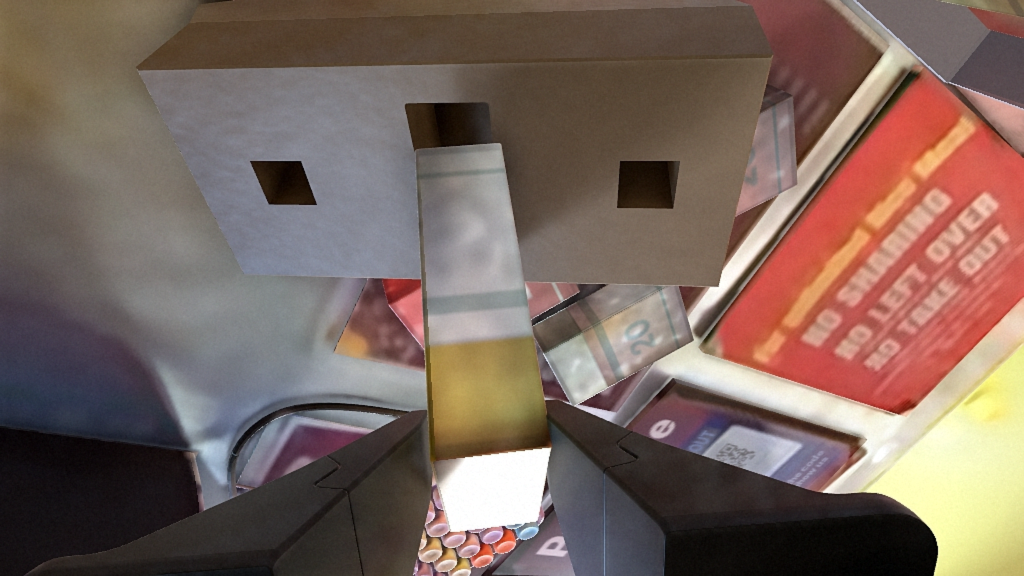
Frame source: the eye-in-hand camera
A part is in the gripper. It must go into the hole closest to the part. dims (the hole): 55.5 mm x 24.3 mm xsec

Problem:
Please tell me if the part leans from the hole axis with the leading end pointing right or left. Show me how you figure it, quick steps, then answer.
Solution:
Leading end at (463, 214)
50 mm back along its center line: (478, 358)
If it were straight, that would be at (429, 340)
The difference has a component of 53.5 px right
At about 3.98 px/mm, that's 53.5 / 3.98 = 13.4 mm
Its tail end leans asin(13.4 / 50) = 16° that way, so its leading end points left
=> Left

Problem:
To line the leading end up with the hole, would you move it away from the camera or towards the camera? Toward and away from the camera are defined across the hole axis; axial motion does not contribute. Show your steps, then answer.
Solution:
Leading end at (463, 214), hole at (458, 184)
Gap along the axis ≈ 11.2 mm
Pushed straight in, it lands at (468, 192)
Its miss has a component of 4.6 px away from the camera
Scale that way ≈ 2.55 px/mm
Offset = 4.6 / 2.55 = 1.8 mm
=> Towards

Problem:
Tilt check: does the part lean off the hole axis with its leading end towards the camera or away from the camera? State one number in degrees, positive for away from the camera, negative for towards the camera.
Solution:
-6

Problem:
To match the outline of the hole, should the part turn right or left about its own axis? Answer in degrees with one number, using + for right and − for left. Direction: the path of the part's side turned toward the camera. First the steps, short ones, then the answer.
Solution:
Across its leading end, its midline runs from (424, 217) to (501, 211)
Matched to the hole, that would run from (425, 219) to (501, 208)
So it's rolled about 5° right
=> -5
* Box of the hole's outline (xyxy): [403, 102, 504, 251]
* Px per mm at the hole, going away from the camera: 2.6
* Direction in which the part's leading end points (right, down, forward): [-0.12, -0.81, 0.57]
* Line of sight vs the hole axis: 37°
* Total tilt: 17°
